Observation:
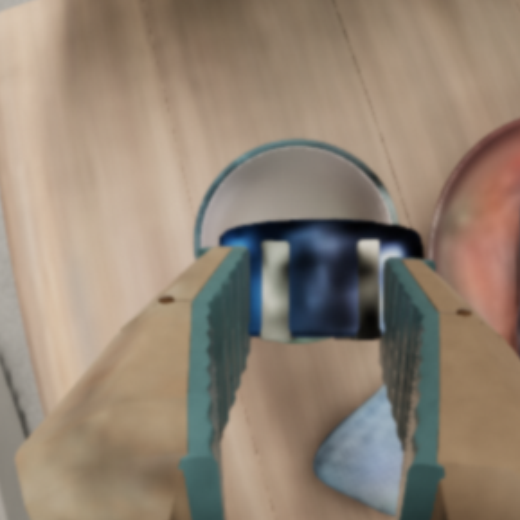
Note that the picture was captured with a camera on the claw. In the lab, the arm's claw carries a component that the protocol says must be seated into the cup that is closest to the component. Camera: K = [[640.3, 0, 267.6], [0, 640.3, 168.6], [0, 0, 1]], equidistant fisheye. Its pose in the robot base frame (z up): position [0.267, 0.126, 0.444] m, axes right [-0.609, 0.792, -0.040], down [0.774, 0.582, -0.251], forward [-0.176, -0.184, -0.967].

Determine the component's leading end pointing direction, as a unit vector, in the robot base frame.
[0.00, 0.02, -1.00]

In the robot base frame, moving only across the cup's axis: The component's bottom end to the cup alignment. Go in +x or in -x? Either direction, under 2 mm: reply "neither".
-x

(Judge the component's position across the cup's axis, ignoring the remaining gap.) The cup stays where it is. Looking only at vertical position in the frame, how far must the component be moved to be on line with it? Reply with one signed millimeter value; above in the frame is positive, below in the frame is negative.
+34.0 mm

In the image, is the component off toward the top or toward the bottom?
Bottom

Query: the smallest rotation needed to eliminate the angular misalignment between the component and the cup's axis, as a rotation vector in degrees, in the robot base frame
[-1, 0, 0]

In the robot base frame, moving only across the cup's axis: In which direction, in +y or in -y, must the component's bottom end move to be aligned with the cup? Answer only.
-y

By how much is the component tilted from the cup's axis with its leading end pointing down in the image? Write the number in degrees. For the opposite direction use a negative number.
0.8

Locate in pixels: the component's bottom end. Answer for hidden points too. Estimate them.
[313, 305]

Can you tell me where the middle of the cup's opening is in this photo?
[297, 238]

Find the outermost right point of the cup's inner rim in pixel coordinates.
[395, 237]

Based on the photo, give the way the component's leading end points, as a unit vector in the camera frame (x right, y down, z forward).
[0.06, 0.26, 0.96]

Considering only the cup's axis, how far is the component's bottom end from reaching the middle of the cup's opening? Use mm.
Unclear when looking along the axis: roughly 0 to 16 mm. A side view would help.

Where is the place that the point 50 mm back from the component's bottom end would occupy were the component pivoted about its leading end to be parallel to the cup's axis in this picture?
[317, 300]

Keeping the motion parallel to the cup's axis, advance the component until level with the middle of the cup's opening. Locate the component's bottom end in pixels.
[313, 306]
